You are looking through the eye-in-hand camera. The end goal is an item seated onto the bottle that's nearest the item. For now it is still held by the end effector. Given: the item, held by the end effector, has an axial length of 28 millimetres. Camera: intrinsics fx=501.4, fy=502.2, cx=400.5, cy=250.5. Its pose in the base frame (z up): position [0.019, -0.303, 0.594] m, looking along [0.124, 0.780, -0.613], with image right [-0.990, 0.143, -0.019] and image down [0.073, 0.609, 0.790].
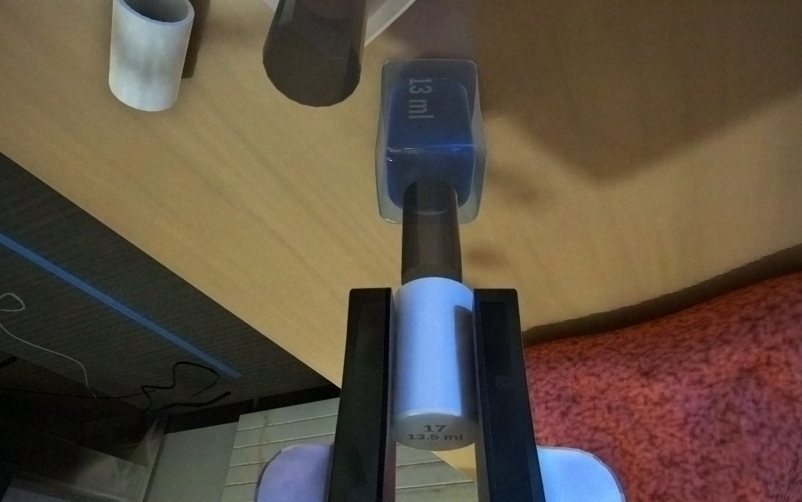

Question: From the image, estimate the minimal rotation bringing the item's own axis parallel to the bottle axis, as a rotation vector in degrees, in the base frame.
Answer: [-5, 0, 0]
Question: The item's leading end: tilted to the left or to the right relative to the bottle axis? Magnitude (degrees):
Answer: 1 degree right
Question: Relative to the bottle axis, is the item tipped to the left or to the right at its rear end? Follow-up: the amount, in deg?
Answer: 1 degree left
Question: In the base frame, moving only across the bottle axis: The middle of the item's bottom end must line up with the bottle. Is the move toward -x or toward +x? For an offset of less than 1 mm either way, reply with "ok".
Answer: ok
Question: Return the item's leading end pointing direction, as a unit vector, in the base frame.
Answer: [0.00, 0.10, -1.00]
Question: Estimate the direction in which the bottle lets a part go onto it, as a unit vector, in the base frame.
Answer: [0.00, 0.00, -1.00]
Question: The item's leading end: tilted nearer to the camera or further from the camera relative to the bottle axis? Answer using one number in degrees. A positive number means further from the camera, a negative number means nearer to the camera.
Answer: 5
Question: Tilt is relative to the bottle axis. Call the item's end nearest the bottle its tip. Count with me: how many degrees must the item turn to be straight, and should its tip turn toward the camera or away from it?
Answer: 5 degrees, toward the camera.
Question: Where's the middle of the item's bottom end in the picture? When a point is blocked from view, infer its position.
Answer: [433, 303]
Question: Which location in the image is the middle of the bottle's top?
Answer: [431, 282]
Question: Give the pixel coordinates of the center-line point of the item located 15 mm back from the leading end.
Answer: [434, 367]
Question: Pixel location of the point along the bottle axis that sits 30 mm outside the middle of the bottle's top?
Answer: [435, 422]
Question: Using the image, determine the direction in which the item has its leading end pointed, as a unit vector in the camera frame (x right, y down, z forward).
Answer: [0.03, -0.73, 0.69]
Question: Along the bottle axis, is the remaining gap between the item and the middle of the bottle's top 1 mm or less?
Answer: no
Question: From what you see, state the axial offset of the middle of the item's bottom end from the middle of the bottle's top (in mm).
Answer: 6
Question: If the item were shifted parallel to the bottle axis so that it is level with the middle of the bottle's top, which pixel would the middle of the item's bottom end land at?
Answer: [432, 281]
